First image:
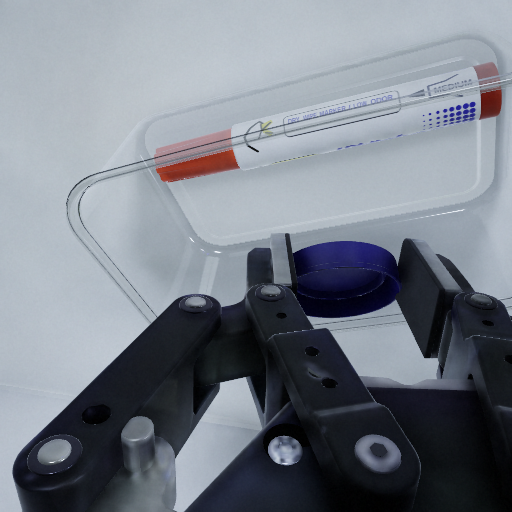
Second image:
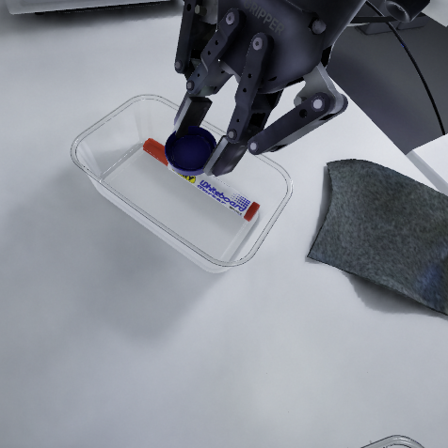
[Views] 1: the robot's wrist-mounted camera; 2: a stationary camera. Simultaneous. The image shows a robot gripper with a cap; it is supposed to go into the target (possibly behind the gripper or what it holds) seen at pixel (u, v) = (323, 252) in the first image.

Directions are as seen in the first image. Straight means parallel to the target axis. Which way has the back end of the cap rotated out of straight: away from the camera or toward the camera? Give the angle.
Away from the camera, 13°
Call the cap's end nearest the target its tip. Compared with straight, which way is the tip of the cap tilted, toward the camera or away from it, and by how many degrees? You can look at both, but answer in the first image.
Toward the camera, 13°
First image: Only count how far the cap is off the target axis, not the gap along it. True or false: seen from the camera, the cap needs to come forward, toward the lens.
False
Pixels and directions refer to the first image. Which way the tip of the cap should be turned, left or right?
It should be turned to the right.
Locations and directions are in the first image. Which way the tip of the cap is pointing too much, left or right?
It points too much to the left.
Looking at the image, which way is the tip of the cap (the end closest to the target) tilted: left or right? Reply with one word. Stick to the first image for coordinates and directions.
left
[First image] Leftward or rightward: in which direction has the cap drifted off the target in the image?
Rightward
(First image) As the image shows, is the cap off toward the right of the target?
Yes
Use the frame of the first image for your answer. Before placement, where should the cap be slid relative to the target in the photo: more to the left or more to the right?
It should be slid more to the left.
